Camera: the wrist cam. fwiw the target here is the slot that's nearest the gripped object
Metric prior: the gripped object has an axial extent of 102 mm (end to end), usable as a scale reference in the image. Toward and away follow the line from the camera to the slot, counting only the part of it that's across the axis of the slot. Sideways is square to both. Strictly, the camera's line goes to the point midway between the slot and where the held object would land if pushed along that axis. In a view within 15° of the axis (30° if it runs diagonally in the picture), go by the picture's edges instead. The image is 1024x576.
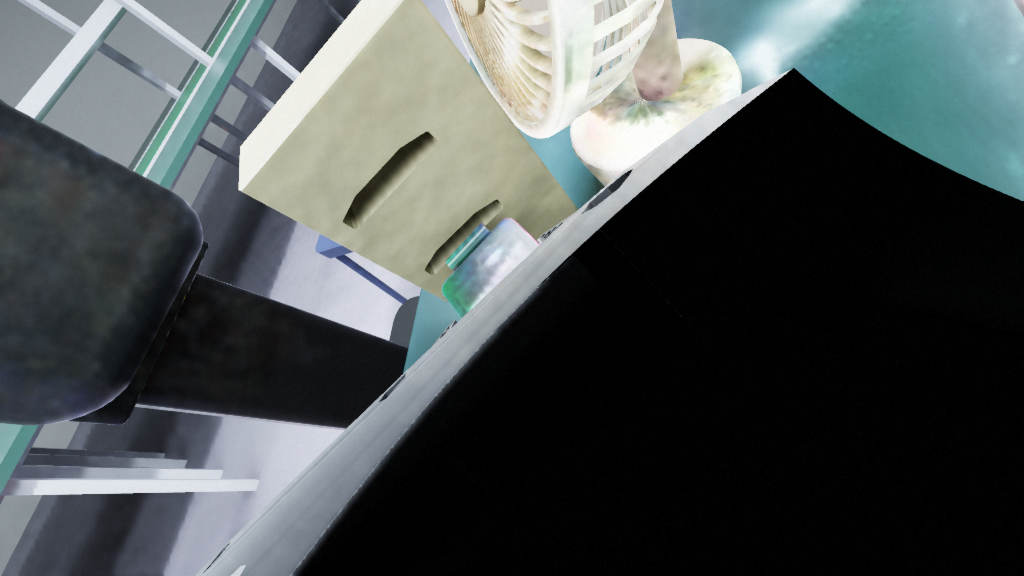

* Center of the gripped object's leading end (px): [465, 242]
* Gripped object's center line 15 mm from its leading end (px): [481, 261]
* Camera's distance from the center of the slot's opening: 19.6 cm
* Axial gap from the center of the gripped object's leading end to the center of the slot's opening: 5.0 mm
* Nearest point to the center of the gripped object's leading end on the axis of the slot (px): [465, 243]
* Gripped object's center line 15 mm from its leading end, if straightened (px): [476, 260]
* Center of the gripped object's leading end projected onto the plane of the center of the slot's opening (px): [461, 237]

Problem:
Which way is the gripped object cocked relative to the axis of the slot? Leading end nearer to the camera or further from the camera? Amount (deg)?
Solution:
11° nearer

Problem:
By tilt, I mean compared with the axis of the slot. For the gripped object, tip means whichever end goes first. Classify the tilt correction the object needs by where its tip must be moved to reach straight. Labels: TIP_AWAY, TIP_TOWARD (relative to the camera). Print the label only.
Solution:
TIP_AWAY
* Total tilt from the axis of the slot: 13°
